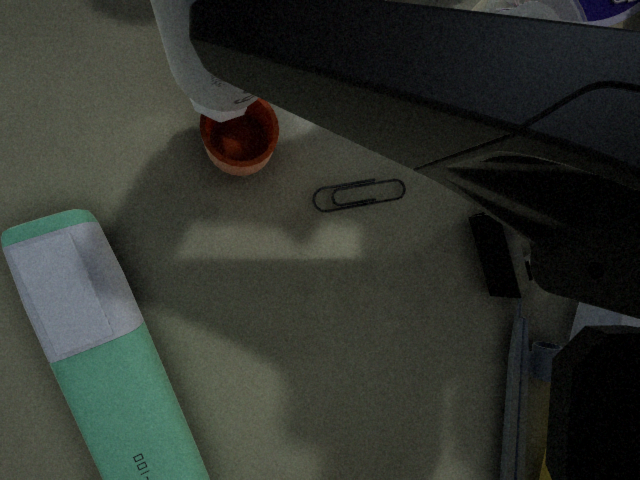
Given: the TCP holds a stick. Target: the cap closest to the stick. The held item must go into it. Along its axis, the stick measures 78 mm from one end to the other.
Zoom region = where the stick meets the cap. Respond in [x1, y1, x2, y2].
[110, 0, 330, 220]
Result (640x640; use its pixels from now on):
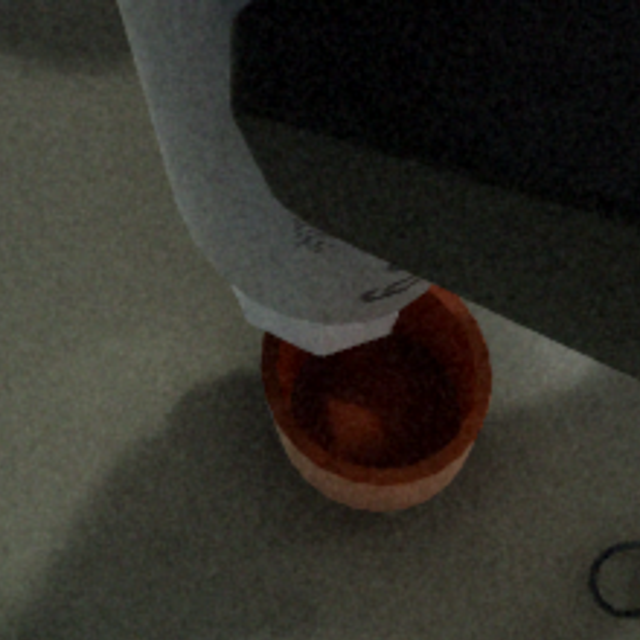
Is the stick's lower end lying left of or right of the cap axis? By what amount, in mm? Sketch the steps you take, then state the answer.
Bottom at [318, 258], cap at [379, 371]
Gap along the axis ≈ 5.8 mm
Pushed straight in, it lands at [321, 281]
Its miss has a component of 55.1 px left
Scale that way ≈ 11.0 px/mm
Offset = 55.1 / 11.0 = 5.0 mm
=> Left, 5.0 mm
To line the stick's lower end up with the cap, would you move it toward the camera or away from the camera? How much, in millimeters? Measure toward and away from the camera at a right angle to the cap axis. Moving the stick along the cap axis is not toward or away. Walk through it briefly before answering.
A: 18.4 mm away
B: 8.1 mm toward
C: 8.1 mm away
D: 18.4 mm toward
Bottom at [318, 258], cap at [379, 371]
Gap along the axis ≈ 5.8 mm
Pushed straight in, it lands at [321, 281]
Its miss has a component of 87.6 px away from the camera
Scale that way ≈ 10.82 px/mm
Offset = 87.6 / 10.82 = 8.1 mm
=> B
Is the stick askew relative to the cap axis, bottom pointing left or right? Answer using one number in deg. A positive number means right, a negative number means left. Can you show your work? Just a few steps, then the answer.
Bottom at [318, 258]
10 mm back along its center line: [321, 214]
If it were straight, that would be at [313, 209]
The difference has a component of 7.5 px right
At about 13.29 px/mm, that's 7.5 / 13.29 = 0.6 mm
Its rear end leans asin(0.6 / 10) = 3° that way, so its bottom points left
=> -3
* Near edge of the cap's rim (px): [382, 470]
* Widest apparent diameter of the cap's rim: 204 px
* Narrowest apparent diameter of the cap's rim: 188 px
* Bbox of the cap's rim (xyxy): [277, 272, 476, 469]
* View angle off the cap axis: 15°
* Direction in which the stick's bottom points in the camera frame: [-0.29, -0.07, 0.95]
